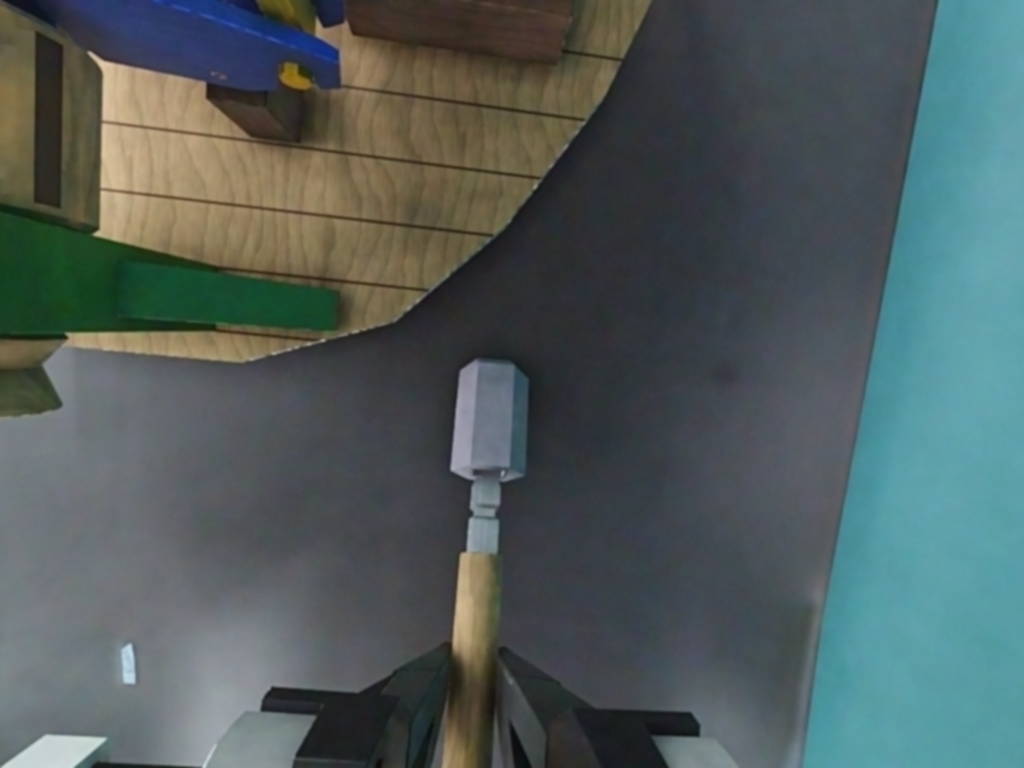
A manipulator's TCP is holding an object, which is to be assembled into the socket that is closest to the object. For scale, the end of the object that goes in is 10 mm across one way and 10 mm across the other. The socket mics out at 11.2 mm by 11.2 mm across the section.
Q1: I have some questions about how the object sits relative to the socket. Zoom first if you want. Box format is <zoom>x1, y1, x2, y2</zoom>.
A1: <zoom>420, 460, 570, 610</zoom>
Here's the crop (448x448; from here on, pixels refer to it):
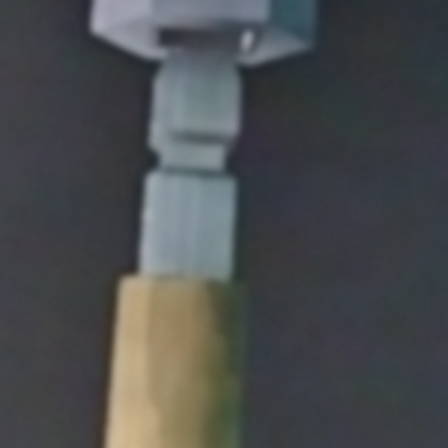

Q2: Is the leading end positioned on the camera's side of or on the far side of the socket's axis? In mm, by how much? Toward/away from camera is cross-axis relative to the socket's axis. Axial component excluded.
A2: camera's side, 3.2 mm

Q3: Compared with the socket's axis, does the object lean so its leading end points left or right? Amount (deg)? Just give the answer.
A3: right, 0.2°

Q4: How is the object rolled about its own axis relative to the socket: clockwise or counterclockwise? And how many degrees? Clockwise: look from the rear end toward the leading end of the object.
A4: 0.0°

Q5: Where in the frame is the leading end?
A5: [199, 59]

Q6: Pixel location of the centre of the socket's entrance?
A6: [203, 40]

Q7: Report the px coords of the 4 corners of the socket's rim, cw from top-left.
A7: [159, 26], [252, 32], [245, 53], [157, 47]

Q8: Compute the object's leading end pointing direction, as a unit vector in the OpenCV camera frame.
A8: [0.04, -0.90, 0.44]

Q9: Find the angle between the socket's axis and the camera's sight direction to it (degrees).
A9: 76.8°

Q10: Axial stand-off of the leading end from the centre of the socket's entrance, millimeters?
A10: 3.1 mm

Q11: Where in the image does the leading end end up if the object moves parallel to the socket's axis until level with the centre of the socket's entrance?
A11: [200, 34]
